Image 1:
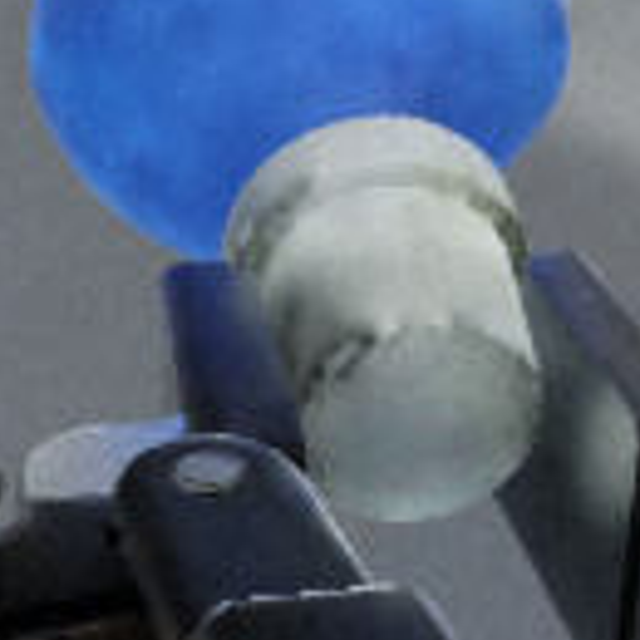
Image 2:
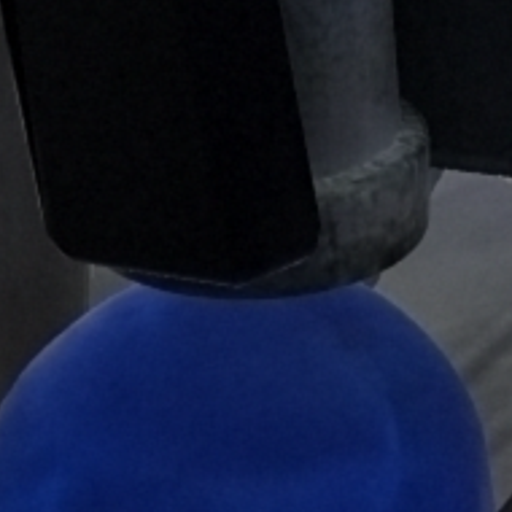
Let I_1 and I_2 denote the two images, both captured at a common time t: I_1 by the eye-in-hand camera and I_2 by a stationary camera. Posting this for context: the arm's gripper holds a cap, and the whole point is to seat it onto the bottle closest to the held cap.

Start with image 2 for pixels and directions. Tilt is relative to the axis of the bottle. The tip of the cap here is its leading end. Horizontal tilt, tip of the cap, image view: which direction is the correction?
Left
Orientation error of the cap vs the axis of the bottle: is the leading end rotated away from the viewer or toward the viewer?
Toward
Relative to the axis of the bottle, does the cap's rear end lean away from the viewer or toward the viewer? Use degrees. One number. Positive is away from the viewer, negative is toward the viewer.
18
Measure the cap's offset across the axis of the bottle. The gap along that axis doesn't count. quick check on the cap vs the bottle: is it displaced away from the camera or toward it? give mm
away from the camera, 6.9 mm
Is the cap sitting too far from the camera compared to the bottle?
Yes
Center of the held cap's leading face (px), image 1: (368, 243)
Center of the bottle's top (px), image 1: (306, 206)
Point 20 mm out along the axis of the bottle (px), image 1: (292, 385)
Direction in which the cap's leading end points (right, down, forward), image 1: [0.05, -0.52, 0.85]
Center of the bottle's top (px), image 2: (234, 365)
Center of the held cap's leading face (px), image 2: (253, 223)
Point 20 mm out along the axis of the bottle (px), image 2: (240, 160)
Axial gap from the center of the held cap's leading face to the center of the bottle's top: 7.6 mm
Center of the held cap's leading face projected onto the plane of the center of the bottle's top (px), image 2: (250, 298)
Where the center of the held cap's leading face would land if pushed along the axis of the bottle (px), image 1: (371, 178)
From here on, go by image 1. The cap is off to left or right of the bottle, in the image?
Right
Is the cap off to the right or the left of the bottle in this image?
The right
